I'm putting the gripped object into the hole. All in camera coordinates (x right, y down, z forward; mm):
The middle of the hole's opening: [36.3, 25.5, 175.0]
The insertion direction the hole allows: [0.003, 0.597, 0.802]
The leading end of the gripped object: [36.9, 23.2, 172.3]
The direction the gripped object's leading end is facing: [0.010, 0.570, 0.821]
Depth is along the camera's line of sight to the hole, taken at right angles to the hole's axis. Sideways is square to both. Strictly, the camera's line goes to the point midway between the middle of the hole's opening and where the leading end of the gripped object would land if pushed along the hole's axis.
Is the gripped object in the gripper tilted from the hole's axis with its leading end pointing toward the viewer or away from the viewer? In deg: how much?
1.9° away

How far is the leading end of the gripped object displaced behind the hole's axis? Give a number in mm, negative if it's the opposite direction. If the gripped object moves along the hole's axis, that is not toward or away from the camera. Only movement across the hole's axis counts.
0.4

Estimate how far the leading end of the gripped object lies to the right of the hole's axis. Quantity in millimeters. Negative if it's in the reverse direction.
0.5
